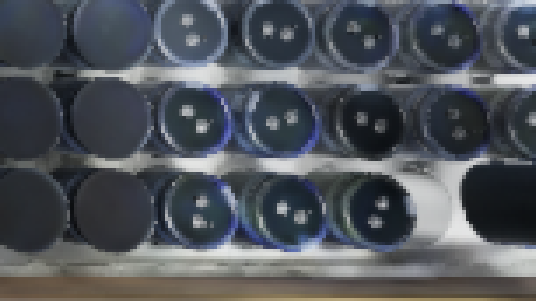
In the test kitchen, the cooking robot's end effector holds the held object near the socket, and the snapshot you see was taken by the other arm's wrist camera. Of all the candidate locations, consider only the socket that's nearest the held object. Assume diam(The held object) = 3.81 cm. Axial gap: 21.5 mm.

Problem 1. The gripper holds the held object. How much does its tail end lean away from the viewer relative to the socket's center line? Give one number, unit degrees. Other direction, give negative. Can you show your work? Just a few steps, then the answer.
Leading end at [489, 201]
10 mm back along its center line: [521, 202]
If it were straight, that would be at [519, 204]
The difference has a component of 2.2 px away from the viewer
At about 2.04 px/mm, that's 2.2 / 2.04 = 1.1 mm
Its tail end leans asin(1.1 / 10) = 6° that way, so its leading end points toward the viewer
Answer: 6

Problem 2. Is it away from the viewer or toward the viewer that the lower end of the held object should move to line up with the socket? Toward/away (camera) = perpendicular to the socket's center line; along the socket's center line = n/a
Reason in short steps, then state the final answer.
Leading end at [489, 201], socket at [415, 206]
Gap along the axis ≈ 21.5 mm
Pushed straight in, it lands at [430, 194]
Its miss has a component of 14.9 px away from the viewer
Scale that way ≈ 1.89 px/mm
Offset = 14.9 / 1.89 = 7.9 mm
Answer: toward

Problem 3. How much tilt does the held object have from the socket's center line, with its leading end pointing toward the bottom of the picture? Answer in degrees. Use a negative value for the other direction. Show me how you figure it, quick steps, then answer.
Leading end at [489, 201]
10 mm back along its center line: [521, 202]
If it were straight, that would be at [519, 204]
The difference has a component of 2.1 px toward the top of the picture
At about 2.13 px/mm, that's 2.1 / 2.13 = 1.0 mm
Its tail end leans asin(1.0 / 10) = 6° that way, so its leading end points toward the bottom of the picture
Answer: 6
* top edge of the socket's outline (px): [416, 167]
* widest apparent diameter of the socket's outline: 80 px
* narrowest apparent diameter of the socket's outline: 71 px
